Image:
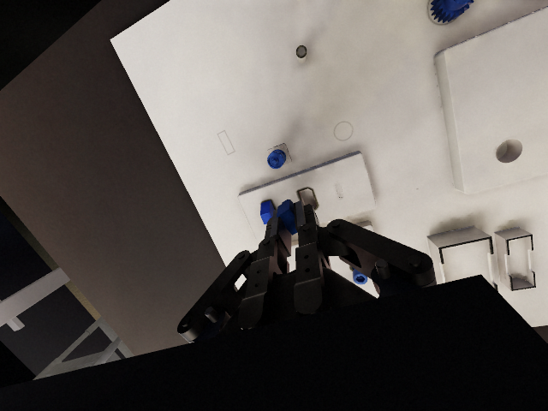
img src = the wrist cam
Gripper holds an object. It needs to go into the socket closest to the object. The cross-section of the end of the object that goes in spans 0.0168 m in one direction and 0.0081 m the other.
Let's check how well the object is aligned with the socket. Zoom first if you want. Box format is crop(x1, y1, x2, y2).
crop(240, 160, 340, 260)
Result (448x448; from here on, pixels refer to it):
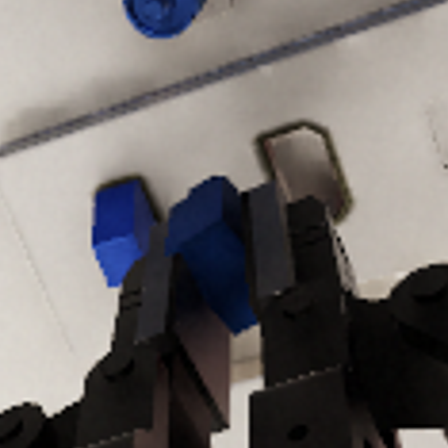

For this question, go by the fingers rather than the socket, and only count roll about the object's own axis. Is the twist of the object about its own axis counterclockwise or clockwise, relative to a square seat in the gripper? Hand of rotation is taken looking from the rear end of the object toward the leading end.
counterclockwise

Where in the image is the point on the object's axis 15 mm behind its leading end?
(229, 248)

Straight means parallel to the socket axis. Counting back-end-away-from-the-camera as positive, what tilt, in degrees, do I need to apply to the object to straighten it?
-6 degrees

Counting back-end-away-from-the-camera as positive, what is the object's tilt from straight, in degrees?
6 degrees

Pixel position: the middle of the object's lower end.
(229, 210)

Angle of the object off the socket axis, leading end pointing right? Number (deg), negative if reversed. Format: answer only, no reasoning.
-5

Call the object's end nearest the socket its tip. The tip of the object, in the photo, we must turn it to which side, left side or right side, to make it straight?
right

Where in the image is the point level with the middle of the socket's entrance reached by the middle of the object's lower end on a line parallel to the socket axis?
(234, 190)

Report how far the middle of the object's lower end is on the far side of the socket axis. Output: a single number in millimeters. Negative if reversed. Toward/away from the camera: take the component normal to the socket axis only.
4.8

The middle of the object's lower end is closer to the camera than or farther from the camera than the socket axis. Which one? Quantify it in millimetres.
4.8 mm farther

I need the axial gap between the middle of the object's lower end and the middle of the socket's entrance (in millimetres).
11.5

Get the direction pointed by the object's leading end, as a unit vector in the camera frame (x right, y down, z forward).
[0.07, -0.46, 0.89]

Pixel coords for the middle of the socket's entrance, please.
(305, 177)

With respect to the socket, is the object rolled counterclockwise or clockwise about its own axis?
counterclockwise

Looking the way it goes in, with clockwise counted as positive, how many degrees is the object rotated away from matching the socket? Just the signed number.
-16
